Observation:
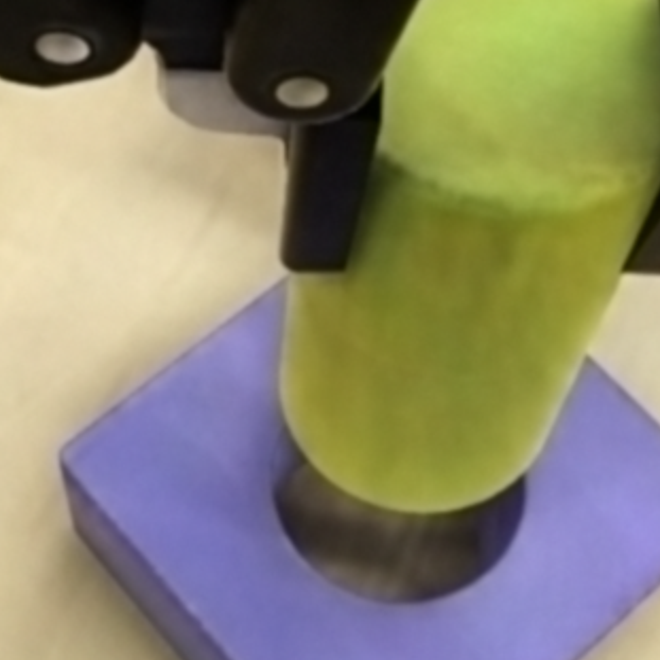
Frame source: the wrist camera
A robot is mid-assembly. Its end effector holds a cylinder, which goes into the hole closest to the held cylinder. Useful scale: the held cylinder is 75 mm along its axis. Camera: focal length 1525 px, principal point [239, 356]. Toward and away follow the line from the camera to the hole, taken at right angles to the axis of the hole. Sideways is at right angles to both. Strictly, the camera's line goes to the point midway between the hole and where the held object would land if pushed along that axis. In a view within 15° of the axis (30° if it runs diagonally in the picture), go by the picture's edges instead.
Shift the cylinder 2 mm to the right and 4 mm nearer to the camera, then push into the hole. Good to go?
Not yet. Swing the cylinder's tail end 3 degrees nearer to the camera, pivoting on its lower end. Then make that move, and slide it straight in.
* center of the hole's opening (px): [398, 478]
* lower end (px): [416, 386]
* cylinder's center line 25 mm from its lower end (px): [440, 299]
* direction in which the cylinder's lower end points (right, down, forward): [-0.02, 0.46, 0.89]
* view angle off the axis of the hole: 21 degrees
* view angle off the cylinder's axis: 27 degrees
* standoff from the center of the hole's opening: 25 mm
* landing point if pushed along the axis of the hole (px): [394, 450]
